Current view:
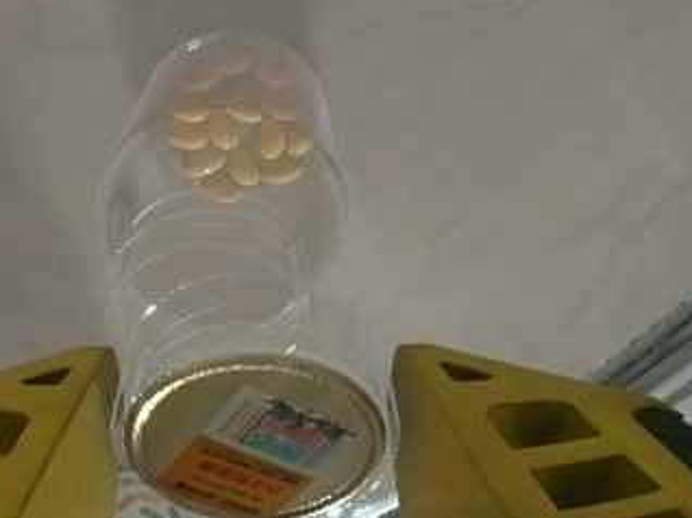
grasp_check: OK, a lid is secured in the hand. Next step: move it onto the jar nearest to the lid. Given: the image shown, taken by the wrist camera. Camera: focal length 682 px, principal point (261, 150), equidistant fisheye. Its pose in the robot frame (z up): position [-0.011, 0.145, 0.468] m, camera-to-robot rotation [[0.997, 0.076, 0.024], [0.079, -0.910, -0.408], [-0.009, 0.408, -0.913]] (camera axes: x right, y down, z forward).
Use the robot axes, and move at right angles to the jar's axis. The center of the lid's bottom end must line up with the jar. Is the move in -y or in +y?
+y
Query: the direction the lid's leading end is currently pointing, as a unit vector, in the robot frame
[0.00, 0.01, -1.00]
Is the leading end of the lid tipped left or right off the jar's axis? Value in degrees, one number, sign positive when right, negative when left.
0
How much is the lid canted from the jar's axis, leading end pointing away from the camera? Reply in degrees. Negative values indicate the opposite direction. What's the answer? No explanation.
0
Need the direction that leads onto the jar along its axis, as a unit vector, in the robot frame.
[0.00, 0.00, -1.00]
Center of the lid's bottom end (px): (255, 376)
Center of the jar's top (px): (208, 327)
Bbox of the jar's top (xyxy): [104, 238, 314, 402]
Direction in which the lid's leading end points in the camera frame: [0.01, -0.41, 0.91]
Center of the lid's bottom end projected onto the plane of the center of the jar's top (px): (256, 340)
